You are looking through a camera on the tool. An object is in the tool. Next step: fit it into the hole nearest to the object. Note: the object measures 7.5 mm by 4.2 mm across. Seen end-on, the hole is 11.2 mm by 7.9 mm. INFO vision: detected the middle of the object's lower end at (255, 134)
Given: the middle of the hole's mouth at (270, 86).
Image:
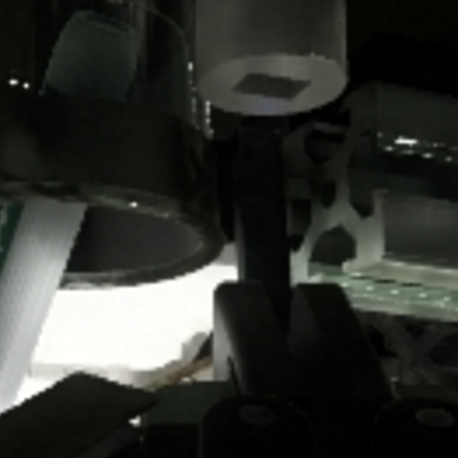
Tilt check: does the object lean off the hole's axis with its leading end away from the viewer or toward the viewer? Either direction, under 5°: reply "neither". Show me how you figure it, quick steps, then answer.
If it were straight, the object would be seen about 68° from end-on
It's seen about 55° from end-on
Its tail end leans 68 - 55 = 13° toward the viewer, so its leading end points away from the viewer
Answer: Away
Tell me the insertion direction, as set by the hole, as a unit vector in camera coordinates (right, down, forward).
[0.03, -0.96, 0.29]
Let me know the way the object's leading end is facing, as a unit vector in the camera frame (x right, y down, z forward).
[0.03, -0.86, 0.50]
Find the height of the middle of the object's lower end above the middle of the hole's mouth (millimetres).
8.3
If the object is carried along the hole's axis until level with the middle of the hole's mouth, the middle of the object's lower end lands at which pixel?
(254, 88)
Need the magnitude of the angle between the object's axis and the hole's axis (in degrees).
13
